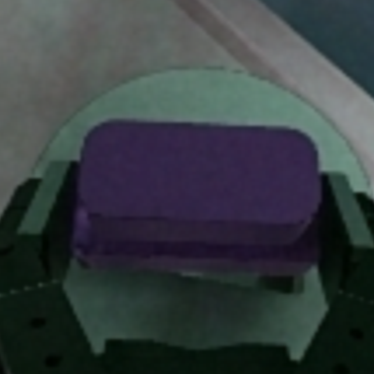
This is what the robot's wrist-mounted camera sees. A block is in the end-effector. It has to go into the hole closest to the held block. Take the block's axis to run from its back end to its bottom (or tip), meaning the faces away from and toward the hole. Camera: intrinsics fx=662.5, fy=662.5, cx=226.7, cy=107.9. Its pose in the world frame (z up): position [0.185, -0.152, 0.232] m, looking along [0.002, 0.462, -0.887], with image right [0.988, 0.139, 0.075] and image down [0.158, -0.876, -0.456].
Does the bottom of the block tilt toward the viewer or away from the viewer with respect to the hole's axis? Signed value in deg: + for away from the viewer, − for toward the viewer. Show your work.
Bottom at [196, 216]
30 mm back along its center line: [200, 182]
If it were straight, that would be at [200, 178]
The difference has a component of 3.6 px toward the viewer
At about 3.85 px/mm, that's 3.6 / 3.85 = 0.9 mm
Its back end leans asin(0.9 / 30) = 2° that way, so its bottom points away from the viewer
=> 2
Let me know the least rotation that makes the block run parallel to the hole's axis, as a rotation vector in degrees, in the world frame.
[-2, 0, 0]
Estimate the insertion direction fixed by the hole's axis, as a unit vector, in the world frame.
[0.00, 0.00, -1.00]
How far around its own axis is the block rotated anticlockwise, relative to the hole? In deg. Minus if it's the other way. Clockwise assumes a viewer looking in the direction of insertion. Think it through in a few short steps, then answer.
Across its bottom, its midline runs from [84, 212] to [306, 221]
Matched to the hole, that would run from [87, 196] to [306, 236]
So it's rolled about 8° anticlockwise
=> 8
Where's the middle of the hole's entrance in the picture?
[202, 222]
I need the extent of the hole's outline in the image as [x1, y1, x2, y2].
[82, 153, 314, 296]
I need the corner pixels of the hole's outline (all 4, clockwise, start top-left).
[110, 153], [314, 190], [302, 296], [82, 256]
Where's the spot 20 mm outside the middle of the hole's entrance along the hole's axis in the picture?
[205, 200]
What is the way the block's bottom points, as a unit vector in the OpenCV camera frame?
[-0.07, 0.43, 0.90]
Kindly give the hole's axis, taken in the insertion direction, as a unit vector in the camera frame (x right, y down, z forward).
[-0.07, 0.46, 0.89]
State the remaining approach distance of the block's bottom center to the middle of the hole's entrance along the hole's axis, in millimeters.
Unclear from this far: roughly 6 to 27 mm. A closer look would settle it.
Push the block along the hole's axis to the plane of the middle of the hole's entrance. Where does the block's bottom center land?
[195, 227]
